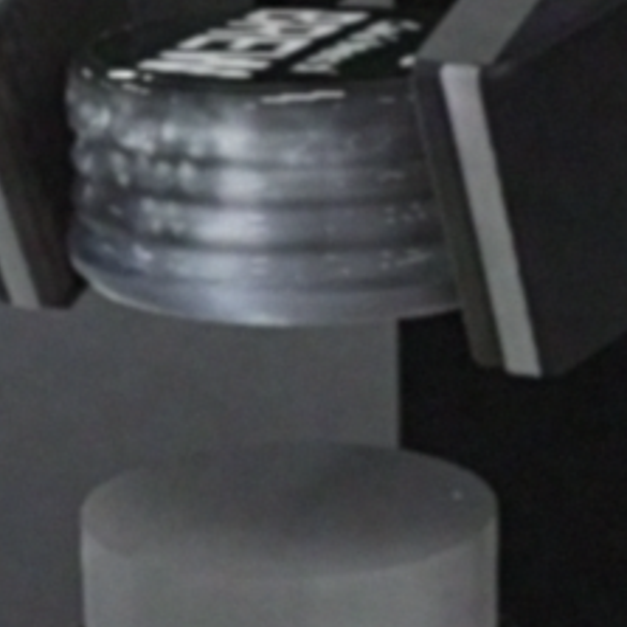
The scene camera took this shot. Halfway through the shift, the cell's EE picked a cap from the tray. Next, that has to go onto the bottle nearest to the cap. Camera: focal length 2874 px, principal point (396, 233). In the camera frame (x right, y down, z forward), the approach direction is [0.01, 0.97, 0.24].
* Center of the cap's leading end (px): (312, 263)
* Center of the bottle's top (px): (288, 505)
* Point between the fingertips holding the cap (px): (223, 199)
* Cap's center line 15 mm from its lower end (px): (308, 78)
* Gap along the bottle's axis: 20 mm
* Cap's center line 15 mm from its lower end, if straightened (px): (308, 78)
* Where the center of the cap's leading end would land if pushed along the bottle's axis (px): (317, 502)
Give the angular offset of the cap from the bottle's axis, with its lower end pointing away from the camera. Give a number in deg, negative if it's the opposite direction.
0.5
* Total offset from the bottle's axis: 2 mm
